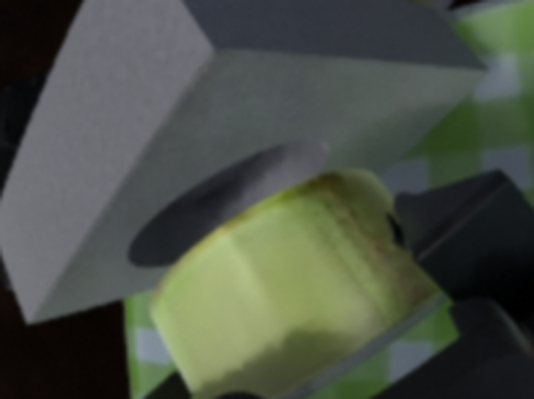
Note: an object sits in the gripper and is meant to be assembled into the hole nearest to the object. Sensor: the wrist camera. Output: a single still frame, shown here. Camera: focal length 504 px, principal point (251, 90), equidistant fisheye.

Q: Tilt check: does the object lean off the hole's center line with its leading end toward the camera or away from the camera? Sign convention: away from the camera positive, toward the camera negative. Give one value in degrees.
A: 8

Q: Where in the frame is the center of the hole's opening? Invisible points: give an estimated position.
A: (232, 210)

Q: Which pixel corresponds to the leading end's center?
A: (270, 256)

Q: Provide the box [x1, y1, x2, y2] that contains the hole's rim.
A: [127, 139, 328, 267]

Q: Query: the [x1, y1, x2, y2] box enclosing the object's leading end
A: [148, 167, 377, 323]

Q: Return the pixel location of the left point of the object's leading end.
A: (158, 320)

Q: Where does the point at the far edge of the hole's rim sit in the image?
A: (246, 232)

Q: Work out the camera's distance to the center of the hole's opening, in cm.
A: 19.0 cm

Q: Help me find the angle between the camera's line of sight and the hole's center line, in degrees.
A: 74

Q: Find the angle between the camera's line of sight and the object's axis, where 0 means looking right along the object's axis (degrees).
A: 72

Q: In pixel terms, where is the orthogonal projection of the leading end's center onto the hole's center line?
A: (268, 269)

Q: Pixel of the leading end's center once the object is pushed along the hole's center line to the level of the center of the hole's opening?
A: (229, 189)
